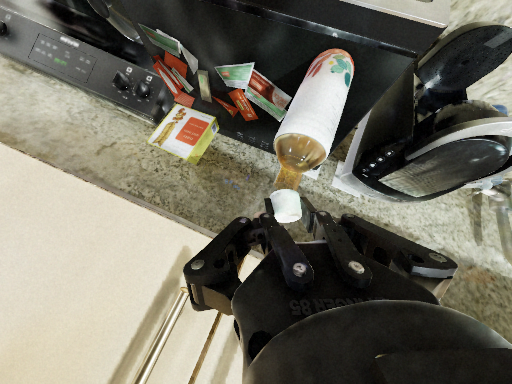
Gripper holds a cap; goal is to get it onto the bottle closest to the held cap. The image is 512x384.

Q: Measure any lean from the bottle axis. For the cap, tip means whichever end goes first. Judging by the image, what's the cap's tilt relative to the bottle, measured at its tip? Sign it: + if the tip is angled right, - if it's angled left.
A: -21.8°

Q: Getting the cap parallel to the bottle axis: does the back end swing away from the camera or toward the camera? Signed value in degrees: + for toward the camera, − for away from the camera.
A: -12.5

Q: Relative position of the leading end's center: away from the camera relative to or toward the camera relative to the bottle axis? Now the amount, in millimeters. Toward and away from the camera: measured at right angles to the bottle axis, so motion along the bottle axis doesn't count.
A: Unclear from this view: somewhere between 9.0 mm toward and 4.0 mm away. A closer look or another angle would help.
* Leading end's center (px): (284,196)
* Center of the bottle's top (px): (284,188)
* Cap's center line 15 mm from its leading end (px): (285,209)
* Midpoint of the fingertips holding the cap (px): (283,205)
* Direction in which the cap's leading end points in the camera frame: [0.02, -0.85, 0.52]
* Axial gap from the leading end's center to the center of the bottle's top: 8.7 mm
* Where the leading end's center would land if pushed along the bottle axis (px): (286,189)
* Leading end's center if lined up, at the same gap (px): (281,195)
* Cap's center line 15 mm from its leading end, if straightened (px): (279,208)
